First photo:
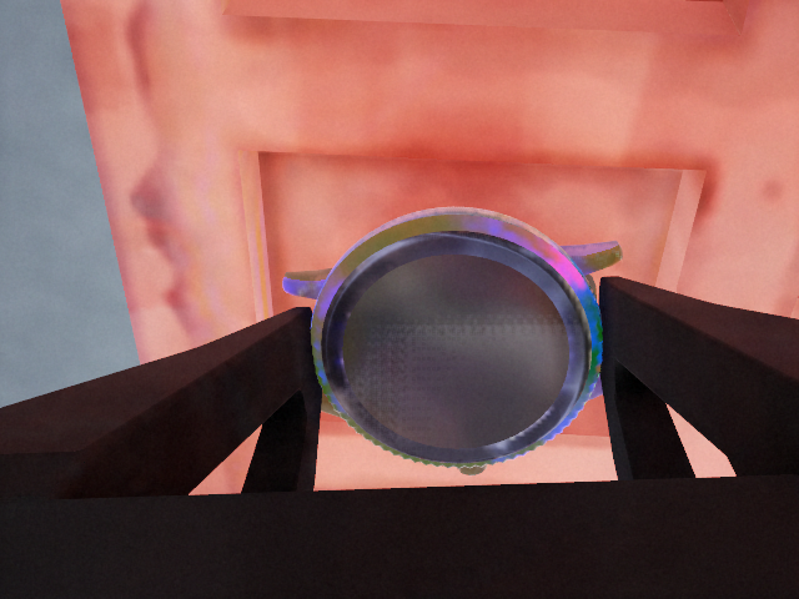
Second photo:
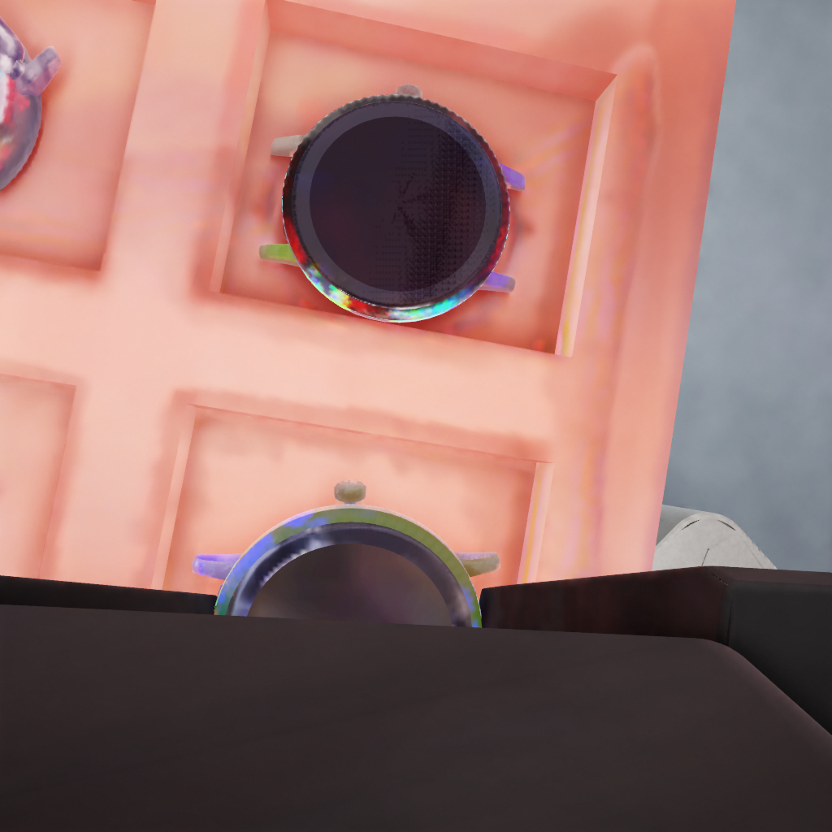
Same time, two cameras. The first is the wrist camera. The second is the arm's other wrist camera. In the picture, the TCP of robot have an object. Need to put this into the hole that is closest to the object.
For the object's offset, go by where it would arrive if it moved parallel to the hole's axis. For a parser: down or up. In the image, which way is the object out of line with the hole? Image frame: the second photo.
down
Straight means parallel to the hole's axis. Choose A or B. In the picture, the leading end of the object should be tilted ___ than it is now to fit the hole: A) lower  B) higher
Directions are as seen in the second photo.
A
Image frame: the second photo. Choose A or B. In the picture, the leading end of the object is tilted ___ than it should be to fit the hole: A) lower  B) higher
B
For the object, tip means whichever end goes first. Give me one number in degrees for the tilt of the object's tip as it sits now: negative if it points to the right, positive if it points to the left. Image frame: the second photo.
-2°
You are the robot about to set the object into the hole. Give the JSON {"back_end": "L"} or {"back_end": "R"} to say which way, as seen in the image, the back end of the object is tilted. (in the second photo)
{"back_end": "L"}
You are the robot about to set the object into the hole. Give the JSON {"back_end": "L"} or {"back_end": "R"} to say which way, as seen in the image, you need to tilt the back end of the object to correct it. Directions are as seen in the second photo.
{"back_end": "R"}
